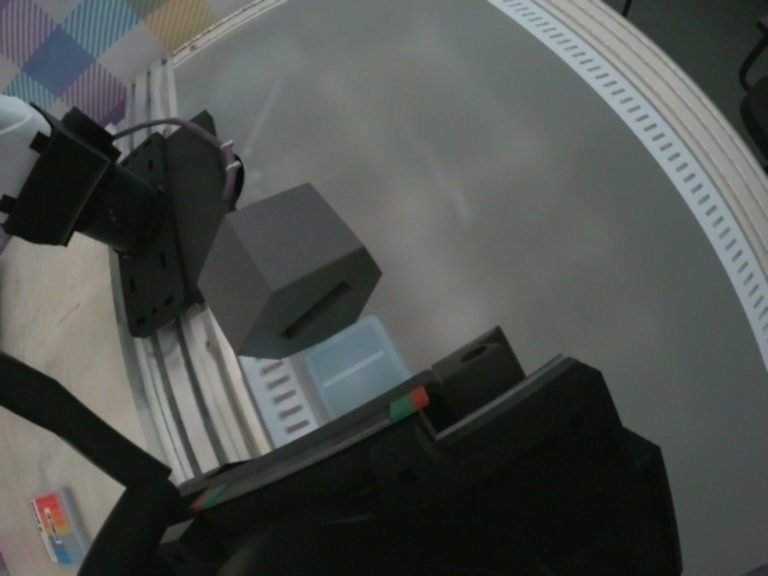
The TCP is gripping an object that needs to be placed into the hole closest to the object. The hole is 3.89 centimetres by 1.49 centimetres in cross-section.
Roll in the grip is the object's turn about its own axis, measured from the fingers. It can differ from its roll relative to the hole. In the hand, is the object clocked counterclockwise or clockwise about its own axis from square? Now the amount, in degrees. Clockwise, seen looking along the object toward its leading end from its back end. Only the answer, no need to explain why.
Clockwise, 1 degree
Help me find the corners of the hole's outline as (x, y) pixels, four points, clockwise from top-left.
(277, 336), (343, 280), (352, 288), (291, 339)
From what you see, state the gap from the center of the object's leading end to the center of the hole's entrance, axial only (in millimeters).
17.0 mm
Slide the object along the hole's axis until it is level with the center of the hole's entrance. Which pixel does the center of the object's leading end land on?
(319, 308)
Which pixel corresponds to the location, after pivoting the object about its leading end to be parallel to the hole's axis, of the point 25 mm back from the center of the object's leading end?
(375, 382)
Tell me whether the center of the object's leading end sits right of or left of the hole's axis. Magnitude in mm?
Right, 2.4 mm
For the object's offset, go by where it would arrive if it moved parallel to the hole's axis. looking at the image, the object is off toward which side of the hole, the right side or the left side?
the right side
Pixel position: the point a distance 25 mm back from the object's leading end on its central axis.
(365, 386)
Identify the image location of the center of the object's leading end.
(341, 337)
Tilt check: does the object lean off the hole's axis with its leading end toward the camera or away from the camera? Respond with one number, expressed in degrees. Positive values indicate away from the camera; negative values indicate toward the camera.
+10
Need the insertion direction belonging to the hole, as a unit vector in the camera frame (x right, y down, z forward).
[-0.62, -0.73, 0.29]
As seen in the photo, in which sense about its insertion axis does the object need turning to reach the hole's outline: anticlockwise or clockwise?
anticlockwise
